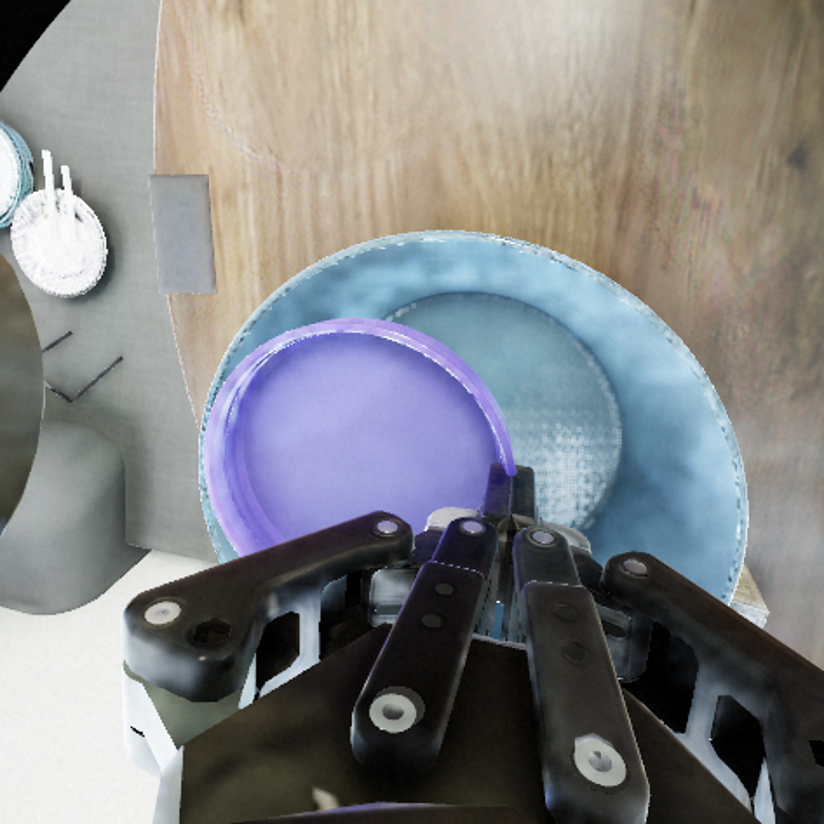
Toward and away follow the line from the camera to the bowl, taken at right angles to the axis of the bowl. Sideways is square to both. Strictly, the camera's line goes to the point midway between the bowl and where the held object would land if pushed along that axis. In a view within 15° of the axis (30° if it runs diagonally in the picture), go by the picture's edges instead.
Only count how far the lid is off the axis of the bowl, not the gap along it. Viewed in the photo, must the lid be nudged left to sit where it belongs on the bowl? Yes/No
No
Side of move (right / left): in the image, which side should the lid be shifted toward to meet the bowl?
Right
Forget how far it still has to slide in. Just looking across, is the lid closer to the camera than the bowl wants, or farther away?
closer
